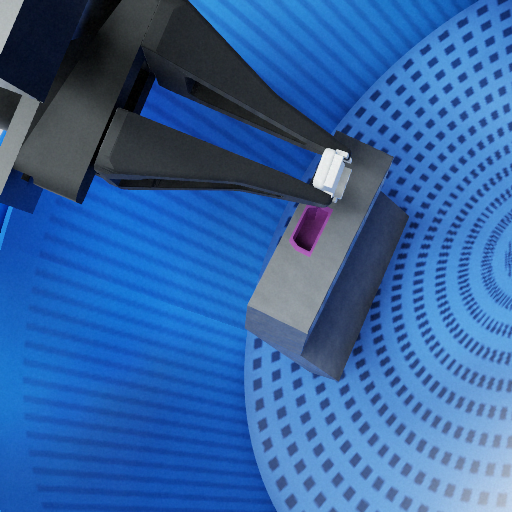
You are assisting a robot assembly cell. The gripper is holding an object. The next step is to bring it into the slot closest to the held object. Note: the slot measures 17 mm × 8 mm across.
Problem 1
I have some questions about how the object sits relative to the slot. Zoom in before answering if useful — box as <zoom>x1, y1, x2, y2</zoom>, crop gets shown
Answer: <zoom>230, 100, 410, 280</zoom>
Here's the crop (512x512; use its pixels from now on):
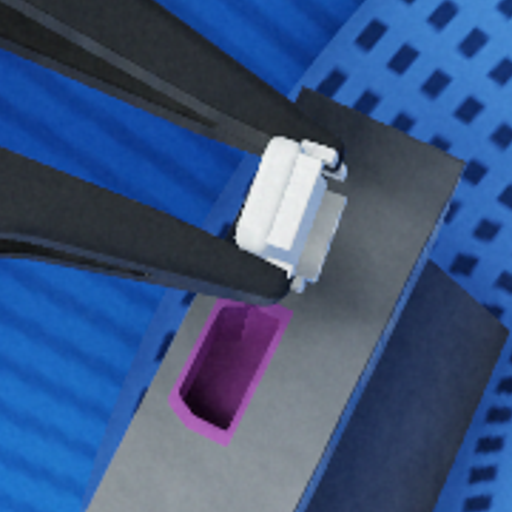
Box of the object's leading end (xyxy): [265, 177, 346, 283]
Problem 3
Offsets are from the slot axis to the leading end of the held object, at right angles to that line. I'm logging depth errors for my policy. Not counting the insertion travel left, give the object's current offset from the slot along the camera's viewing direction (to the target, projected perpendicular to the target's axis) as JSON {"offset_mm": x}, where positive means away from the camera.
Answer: {"offset_mm": 6.6}
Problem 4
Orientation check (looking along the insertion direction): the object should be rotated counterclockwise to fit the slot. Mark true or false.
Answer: False
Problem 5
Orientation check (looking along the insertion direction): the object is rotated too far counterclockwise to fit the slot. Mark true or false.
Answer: True
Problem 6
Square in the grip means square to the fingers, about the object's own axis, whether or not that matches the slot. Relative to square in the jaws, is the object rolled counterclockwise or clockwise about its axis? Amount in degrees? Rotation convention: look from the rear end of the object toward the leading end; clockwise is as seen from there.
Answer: 2° counterclockwise
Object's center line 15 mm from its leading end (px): (289,209)
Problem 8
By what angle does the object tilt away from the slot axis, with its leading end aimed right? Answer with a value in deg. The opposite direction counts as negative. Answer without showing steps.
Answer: 11
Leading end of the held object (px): (306,233)
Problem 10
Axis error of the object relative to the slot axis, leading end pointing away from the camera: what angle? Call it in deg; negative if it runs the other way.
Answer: 13
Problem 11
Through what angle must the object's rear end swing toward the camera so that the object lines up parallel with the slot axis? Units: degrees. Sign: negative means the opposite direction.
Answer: -13
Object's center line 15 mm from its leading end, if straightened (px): (319,188)
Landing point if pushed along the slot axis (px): (279,327)
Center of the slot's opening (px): (227,362)
